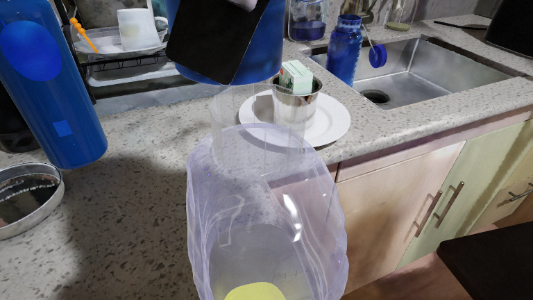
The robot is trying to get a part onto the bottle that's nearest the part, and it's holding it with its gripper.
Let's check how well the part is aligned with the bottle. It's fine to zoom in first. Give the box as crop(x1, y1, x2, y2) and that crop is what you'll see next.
crop(100, 0, 380, 280)
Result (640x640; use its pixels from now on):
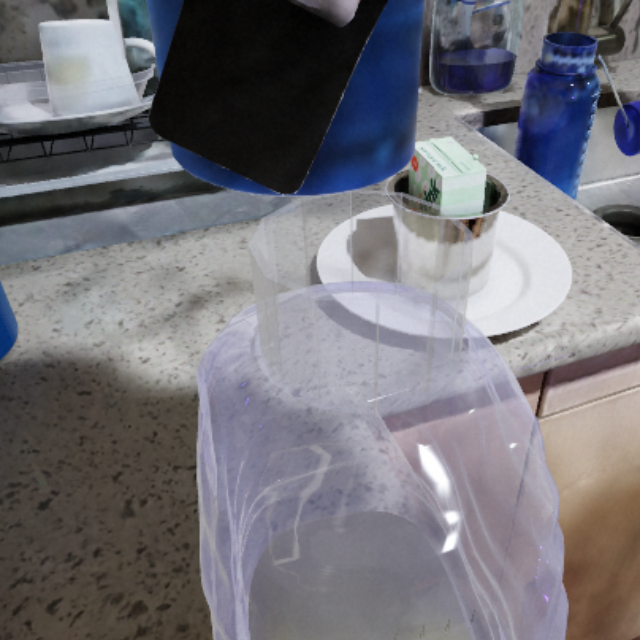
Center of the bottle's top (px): (363, 238)
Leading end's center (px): (295, 149)
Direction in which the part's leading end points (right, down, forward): [-0.03, 0.79, 0.61]
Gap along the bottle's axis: 7 mm
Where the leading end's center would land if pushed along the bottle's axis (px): (298, 186)
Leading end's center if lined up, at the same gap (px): (363, 198)
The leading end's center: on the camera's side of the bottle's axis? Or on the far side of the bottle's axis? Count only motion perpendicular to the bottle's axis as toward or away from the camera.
Far side
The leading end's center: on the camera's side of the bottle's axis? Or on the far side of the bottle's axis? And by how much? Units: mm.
Far side, 19 mm
